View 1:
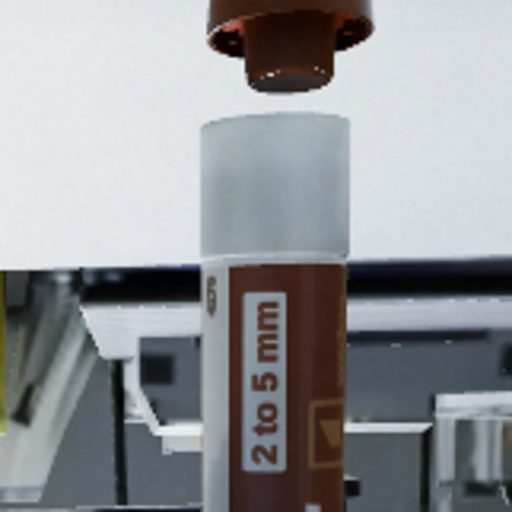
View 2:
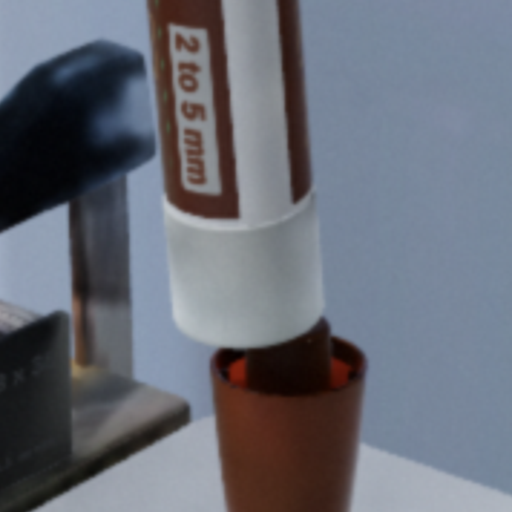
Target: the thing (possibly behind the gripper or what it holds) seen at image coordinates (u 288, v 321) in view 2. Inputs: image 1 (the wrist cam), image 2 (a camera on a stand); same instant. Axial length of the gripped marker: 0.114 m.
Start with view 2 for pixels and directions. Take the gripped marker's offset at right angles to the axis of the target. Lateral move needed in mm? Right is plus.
4.7 mm
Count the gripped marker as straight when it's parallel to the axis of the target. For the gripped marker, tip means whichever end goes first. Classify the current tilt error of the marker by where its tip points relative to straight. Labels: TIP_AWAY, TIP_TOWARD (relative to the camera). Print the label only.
TIP_AWAY
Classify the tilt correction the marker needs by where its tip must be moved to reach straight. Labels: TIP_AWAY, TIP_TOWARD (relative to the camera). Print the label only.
TIP_TOWARD
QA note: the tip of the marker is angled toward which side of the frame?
Right
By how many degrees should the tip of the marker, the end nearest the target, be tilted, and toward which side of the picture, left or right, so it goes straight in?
3.8° to the left
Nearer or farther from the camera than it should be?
nearer
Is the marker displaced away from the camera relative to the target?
No
